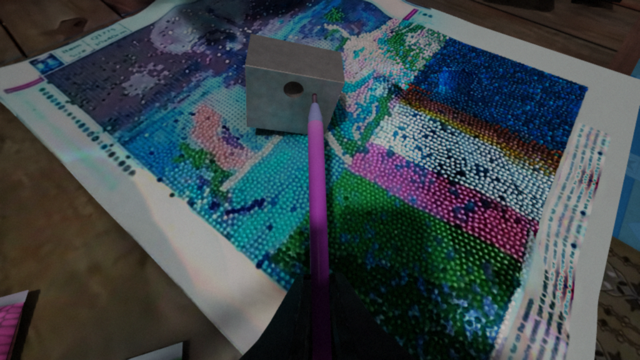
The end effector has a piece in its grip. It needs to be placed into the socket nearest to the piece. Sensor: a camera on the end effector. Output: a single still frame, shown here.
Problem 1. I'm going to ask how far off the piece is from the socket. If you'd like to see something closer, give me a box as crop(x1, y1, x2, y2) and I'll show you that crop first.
crop(240, 50, 350, 160)
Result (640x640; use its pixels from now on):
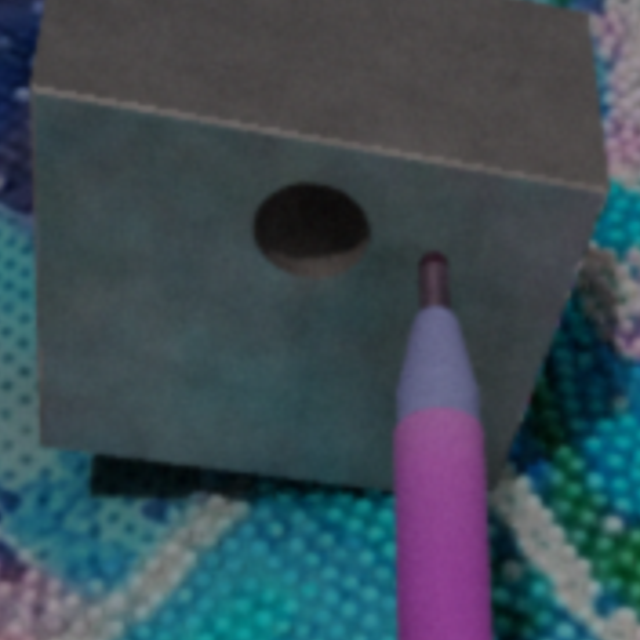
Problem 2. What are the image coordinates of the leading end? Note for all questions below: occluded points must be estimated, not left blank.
[433, 259]
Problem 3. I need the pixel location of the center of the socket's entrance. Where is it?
[311, 232]
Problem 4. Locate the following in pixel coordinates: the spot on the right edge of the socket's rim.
[370, 233]
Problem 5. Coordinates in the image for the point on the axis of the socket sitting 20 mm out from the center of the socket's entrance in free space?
[307, 402]
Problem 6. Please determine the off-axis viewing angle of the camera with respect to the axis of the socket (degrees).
40
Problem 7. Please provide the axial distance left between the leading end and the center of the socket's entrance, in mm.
7.1
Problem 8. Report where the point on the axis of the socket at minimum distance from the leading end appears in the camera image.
[310, 289]
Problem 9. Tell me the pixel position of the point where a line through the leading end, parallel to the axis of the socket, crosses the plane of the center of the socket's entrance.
[431, 202]
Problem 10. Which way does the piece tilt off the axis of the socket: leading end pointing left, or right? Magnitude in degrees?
0°
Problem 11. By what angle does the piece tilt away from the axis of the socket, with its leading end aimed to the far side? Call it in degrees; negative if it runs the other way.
-11
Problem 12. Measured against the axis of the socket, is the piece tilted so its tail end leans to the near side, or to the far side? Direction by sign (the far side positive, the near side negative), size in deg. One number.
11
